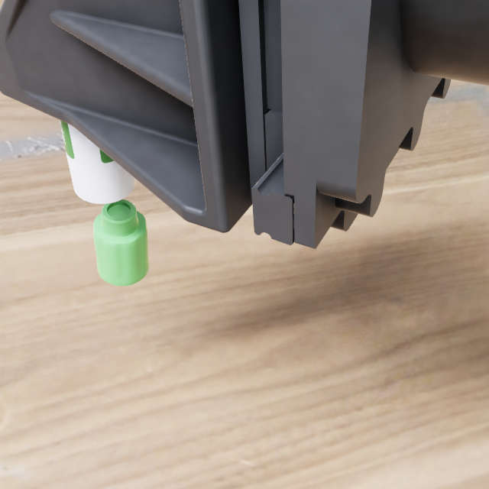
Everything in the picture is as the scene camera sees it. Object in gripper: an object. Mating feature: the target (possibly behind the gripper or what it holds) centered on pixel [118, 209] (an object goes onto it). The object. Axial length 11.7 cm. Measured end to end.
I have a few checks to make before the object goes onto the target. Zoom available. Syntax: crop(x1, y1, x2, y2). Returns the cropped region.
crop(50, 110, 190, 250)
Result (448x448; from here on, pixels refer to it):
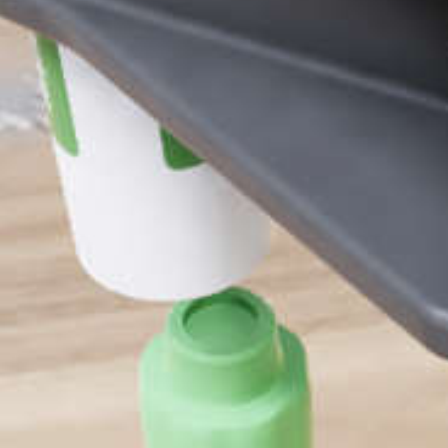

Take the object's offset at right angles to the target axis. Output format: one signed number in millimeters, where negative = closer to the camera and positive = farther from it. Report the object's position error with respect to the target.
-3.4

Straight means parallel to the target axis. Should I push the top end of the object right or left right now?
Right

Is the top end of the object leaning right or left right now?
Left

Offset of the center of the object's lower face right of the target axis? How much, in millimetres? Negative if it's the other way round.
-3.2

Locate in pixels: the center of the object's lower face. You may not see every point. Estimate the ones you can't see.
(176, 240)

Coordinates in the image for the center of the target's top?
(220, 319)

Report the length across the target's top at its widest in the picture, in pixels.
114 px

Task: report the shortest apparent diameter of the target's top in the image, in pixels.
79 px

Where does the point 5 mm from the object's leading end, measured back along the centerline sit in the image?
(169, 196)

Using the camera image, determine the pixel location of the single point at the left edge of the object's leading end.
(77, 251)

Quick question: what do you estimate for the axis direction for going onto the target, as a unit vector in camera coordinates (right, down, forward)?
[-0.10, 0.66, 0.74]

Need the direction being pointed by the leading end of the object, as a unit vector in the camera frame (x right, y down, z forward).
[-0.04, 0.70, 0.71]

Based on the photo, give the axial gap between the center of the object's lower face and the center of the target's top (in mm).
13.7 mm

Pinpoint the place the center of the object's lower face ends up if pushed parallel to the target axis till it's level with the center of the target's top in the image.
(188, 348)

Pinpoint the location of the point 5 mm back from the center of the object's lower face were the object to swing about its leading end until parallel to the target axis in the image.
(172, 198)
